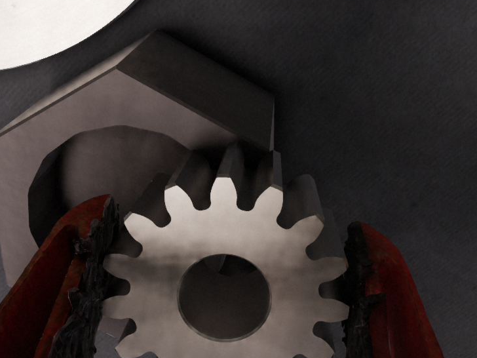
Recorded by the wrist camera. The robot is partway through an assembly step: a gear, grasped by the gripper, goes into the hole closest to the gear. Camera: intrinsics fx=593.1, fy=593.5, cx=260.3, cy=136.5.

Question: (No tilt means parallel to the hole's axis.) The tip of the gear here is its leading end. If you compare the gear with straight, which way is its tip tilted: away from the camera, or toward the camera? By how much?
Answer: Away from the camera, 9 degrees

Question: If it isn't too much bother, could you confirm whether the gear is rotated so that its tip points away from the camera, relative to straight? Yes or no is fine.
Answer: Yes

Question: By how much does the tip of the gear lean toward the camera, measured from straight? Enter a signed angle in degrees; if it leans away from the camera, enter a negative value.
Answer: -9°

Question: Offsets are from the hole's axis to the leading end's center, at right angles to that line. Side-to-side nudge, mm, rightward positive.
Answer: -22.0 mm
